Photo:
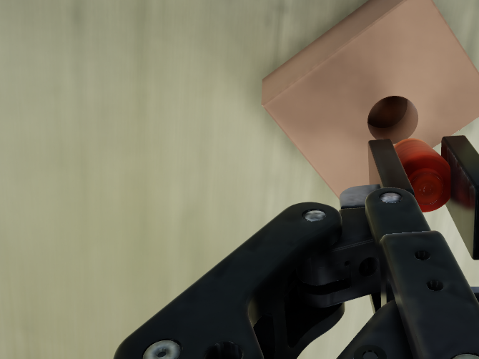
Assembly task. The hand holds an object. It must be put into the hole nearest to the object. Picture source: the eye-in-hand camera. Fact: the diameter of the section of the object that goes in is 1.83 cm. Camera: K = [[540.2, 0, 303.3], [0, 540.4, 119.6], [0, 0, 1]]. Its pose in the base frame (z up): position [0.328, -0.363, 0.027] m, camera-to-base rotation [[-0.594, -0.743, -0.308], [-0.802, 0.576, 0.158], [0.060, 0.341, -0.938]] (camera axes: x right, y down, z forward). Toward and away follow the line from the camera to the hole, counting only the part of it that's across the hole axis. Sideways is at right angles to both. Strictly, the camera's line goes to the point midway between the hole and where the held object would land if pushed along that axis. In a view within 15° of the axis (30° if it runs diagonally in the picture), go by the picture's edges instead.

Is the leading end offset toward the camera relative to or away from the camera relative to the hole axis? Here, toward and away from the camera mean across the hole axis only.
Away
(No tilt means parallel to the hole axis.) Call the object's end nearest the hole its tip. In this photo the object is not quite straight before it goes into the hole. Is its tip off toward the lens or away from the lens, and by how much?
Away from the lens, 8°
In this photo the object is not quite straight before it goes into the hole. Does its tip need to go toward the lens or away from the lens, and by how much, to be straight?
Toward the lens, 8°
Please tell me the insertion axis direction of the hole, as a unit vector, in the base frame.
[0.00, 0.00, -1.00]
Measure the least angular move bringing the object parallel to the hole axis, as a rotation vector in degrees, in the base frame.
[0, -8, 0]
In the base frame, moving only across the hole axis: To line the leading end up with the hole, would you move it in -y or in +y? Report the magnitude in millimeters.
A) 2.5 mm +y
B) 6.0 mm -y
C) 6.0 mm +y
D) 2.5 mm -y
D
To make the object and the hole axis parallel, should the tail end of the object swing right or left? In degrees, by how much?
Right, 1°
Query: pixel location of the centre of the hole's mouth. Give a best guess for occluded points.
[392, 120]
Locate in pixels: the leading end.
[410, 159]
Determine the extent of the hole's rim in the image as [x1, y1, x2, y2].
[367, 95, 418, 144]
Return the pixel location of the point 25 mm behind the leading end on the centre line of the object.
[425, 185]
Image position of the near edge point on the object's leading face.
[399, 140]
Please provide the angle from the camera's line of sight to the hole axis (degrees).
24°
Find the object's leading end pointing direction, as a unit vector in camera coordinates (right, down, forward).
[0.02, -0.24, 0.97]
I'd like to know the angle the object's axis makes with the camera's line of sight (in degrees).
20°
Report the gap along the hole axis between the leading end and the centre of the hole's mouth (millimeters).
18.0 mm
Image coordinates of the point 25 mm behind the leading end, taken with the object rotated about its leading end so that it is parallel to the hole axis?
[431, 193]
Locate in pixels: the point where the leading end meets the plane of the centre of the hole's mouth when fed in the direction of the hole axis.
[399, 140]
